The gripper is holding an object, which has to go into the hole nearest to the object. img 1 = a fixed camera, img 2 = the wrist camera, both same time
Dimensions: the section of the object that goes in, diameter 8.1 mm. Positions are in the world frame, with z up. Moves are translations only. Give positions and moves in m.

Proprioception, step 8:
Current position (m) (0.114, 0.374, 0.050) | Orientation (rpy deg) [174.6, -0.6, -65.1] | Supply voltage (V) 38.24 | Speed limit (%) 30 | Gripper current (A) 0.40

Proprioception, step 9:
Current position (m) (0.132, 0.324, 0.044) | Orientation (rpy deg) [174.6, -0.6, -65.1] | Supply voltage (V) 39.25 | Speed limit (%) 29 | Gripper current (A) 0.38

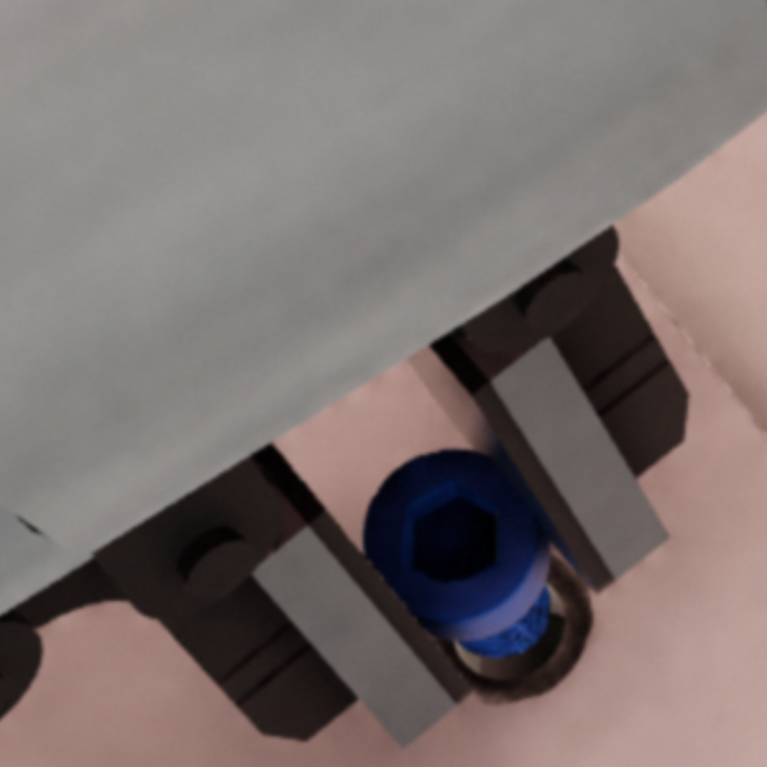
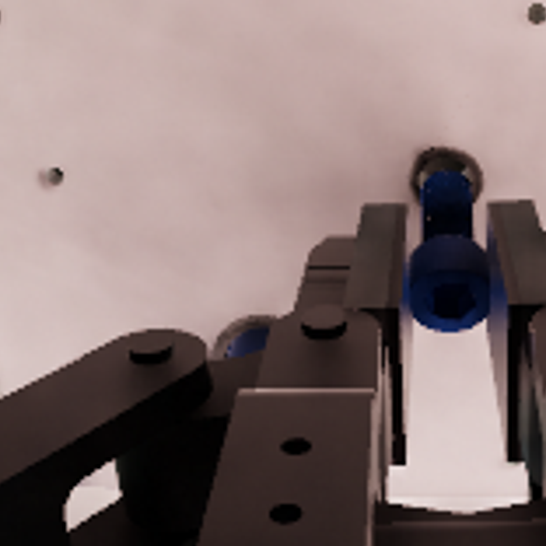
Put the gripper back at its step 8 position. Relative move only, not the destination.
(-0.018, 0.050, 0.006)
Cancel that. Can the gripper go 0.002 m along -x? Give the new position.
(0.130, 0.324, 0.044)
